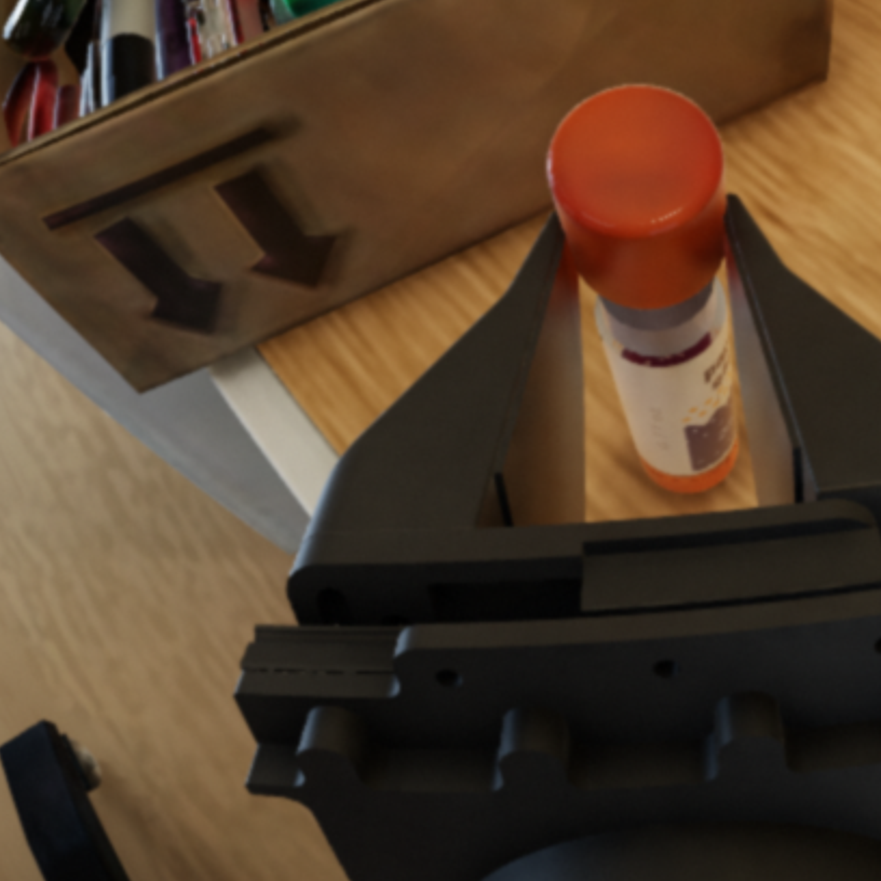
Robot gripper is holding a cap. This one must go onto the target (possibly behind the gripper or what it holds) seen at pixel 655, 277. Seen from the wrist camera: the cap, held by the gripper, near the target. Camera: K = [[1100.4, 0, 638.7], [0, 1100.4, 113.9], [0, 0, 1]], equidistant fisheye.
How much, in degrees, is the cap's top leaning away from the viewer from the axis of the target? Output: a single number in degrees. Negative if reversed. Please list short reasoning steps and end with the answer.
If it were straight, the cap would be seen about 32° from end-on
It's seen about 26° from end-on
Its top leans 32 - 26 = 6° toward the viewer, so its leading end points away from the viewer
So: -6

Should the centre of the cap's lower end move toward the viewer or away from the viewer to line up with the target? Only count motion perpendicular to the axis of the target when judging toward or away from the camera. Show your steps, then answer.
Leading end at (648,236), target at (655,277)
Gap along the axis ≈ 18.1 mm
Pushed straight on, it lands at (656,287)
Its miss has a component of 9.9 px toward the viewer
Scale that way ≈ 4.74 px/mm
Offset = 9.9 / 4.74 = 2.1 mm
So: away

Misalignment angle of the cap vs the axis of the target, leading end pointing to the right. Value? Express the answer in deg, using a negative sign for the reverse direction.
-1
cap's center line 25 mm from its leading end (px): (638,163)
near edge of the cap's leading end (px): (659,309)
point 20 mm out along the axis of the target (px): (646,220)
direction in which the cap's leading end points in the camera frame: [0.06, 0.53, 0.84]
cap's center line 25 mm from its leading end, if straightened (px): (634,150)
